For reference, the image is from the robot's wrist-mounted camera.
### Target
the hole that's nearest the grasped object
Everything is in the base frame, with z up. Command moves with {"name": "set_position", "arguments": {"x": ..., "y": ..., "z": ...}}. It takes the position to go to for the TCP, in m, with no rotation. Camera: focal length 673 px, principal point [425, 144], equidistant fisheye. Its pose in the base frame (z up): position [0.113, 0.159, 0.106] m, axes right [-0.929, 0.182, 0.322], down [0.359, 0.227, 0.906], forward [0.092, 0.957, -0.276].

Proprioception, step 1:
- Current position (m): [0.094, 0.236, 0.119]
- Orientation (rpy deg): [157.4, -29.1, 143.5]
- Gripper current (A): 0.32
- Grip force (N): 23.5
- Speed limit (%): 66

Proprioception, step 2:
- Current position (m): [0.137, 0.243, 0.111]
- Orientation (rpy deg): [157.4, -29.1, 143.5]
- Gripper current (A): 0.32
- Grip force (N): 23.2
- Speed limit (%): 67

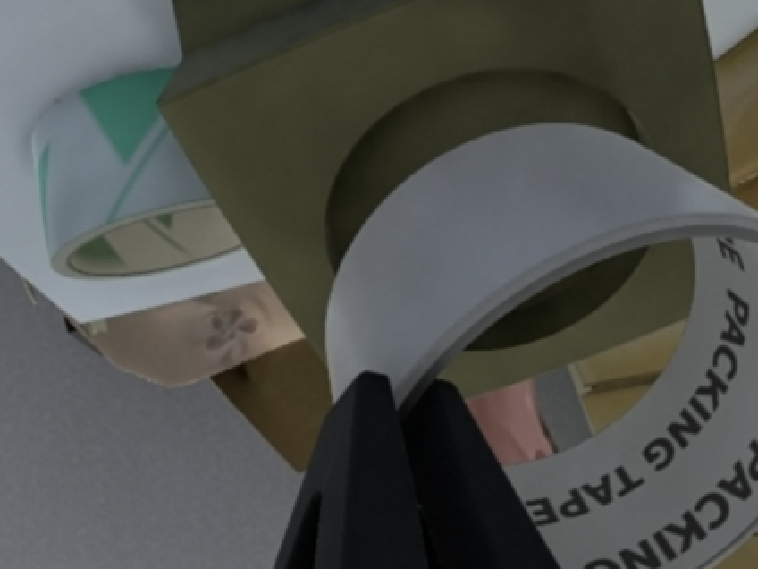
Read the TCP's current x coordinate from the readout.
0.137 m
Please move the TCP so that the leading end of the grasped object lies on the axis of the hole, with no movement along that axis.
{"name": "set_position", "arguments": {"x": 0.138, "y": 0.243, "z": 0.111}}
